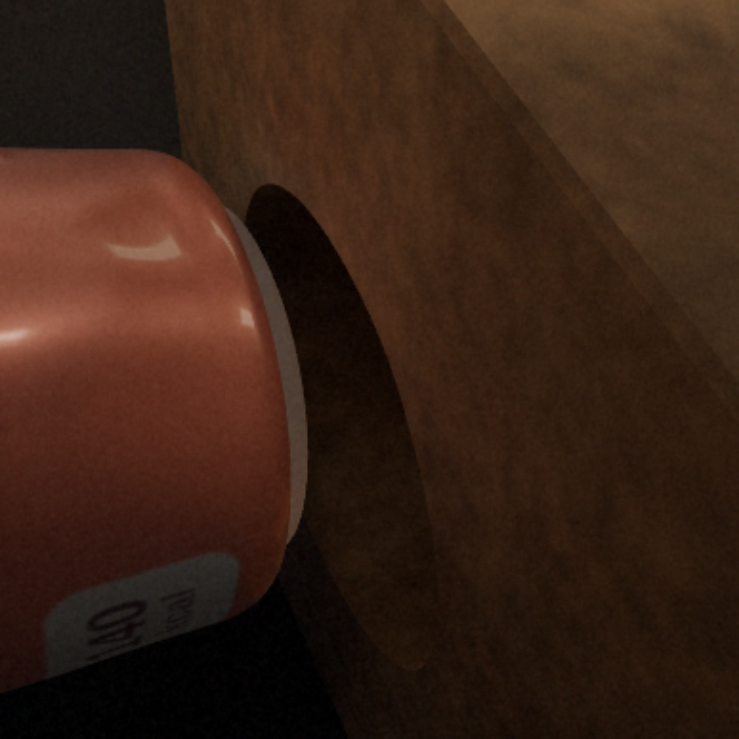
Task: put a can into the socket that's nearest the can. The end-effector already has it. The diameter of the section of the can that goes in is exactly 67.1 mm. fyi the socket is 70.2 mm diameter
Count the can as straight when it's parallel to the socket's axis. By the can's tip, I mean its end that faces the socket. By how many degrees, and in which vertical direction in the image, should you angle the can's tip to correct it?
5° up

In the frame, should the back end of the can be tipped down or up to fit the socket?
down

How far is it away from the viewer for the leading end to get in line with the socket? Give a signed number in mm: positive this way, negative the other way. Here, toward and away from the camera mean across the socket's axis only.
-11.8

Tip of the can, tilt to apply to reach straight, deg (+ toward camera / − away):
7°

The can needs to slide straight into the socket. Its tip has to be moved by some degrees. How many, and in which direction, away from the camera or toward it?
7 degrees, toward the camera.

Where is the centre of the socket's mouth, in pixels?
[328, 434]

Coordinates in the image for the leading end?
[240, 381]

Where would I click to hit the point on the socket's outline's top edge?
[254, 186]

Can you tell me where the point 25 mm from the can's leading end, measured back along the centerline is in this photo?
[48, 410]

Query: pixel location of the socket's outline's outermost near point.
[409, 425]

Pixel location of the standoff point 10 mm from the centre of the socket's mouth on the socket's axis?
[257, 454]

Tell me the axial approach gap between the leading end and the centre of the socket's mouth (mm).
7.2 mm

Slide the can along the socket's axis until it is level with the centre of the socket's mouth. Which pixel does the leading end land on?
[289, 370]

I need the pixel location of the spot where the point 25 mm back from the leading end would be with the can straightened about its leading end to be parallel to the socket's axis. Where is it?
[51, 426]

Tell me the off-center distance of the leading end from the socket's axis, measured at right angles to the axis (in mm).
15.8 mm
